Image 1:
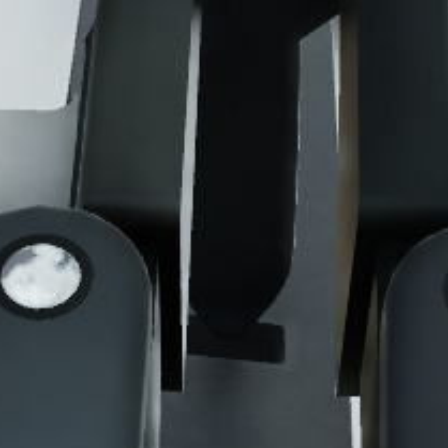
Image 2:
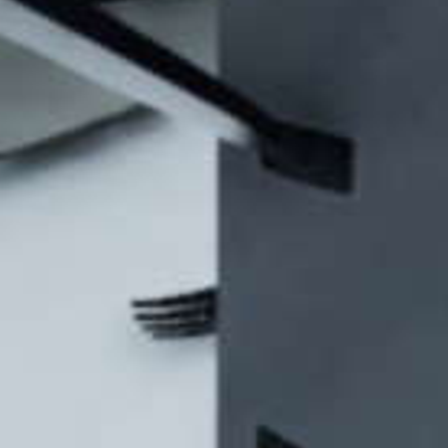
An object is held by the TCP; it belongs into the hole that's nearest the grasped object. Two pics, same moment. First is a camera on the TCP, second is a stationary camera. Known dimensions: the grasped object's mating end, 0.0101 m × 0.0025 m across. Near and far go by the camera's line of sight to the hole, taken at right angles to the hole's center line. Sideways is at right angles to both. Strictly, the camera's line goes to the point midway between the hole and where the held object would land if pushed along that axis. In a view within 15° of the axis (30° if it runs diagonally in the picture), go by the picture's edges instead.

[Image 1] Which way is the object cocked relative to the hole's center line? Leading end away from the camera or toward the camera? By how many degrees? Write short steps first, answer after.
If it were straight, the object would be seen about 48° from end-on
It's seen about 17° from end-on
Its tail end leans 48 - 17 = 31° toward the camera, so its leading end points away from the camera
=> Away, 31 degrees
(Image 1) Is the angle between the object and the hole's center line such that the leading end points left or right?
Right
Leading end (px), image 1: (227, 329)
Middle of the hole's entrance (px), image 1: (226, 337)
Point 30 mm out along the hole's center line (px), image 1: (259, 154)
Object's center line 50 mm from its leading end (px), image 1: (234, 189)
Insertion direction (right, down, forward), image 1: [-0.16, 0.77, 0.62]
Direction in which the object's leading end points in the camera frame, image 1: [-0.07, 0.34, 0.94]
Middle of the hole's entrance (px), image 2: (304, 155)
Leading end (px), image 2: (297, 157)
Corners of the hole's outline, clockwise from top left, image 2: (260, 116), (353, 139), (352, 199), (259, 170)
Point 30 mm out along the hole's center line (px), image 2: (119, 247)
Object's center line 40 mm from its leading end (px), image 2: (87, 44)
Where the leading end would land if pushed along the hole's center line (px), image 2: (305, 153)
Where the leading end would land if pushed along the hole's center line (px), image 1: (225, 339)
